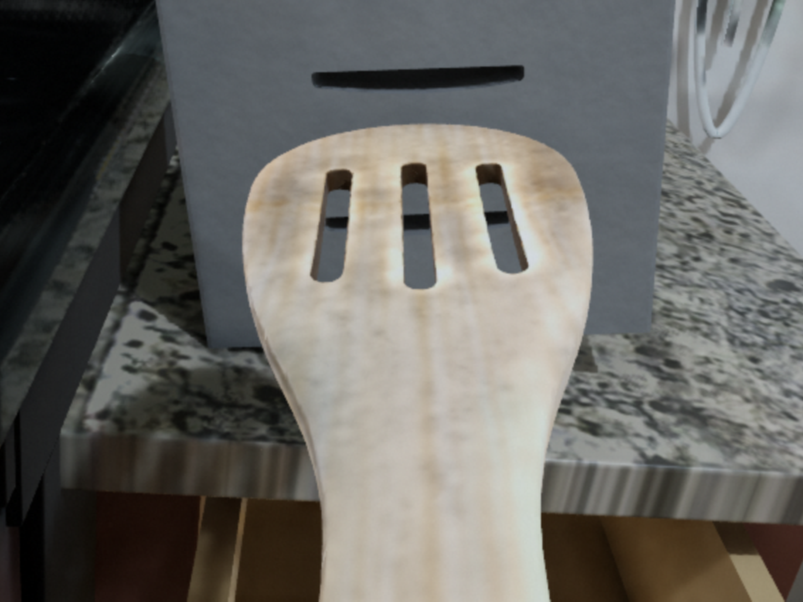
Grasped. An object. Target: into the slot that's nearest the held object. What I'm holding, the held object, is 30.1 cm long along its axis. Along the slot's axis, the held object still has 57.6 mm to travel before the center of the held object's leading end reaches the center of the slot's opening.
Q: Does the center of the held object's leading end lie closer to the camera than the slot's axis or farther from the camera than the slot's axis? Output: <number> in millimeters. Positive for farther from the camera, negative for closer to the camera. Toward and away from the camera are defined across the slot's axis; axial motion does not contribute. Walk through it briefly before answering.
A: Leading end at [412, 131], slot at [418, 81]
Gap along the axis ≈ 57.6 mm
Pushed straight in, it lands at [412, 57]
Its miss has a component of 23.4 px closer to the camera
Scale that way ≈ 3.6 px/mm
Offset = 23.4 / 3.6 = 6.5 mm
Final answer: -6.5
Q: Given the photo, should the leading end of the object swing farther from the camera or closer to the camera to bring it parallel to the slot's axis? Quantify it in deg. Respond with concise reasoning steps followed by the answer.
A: Leading end at [412, 131]
50 mm back along its center line: [416, 230]
If it were straight, that would be at [412, 237]
The difference has a component of 6.8 px closer to the camera
At about 5.58 px/mm, that's 6.8 / 5.58 = 1.2 mm
Its rear end leans asin(1.2 / 50) = 1° that way, so its leading end points farther from the camera
Final answer: closer, 1°
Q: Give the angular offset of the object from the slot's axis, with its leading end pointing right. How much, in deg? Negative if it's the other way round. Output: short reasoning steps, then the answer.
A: Leading end at [412, 131]
50 mm back along its center line: [416, 230]
If it were straight, that would be at [412, 237]
The difference has a component of 4.4 px right
At about 6.22 px/mm, that's 4.4 / 6.22 = 0.7 mm
Its rear end leans asin(0.7 / 50) = 1° that way, so its leading end points left
Final answer: -1
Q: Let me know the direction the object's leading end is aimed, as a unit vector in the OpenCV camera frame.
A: [-0.03, -0.38, 0.92]
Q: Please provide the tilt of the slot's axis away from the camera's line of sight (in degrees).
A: 17°
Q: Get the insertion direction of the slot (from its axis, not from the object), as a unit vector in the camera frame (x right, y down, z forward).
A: [-0.02, -0.40, 0.91]
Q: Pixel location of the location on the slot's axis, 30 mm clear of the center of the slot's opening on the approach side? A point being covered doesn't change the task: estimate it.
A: [419, 117]
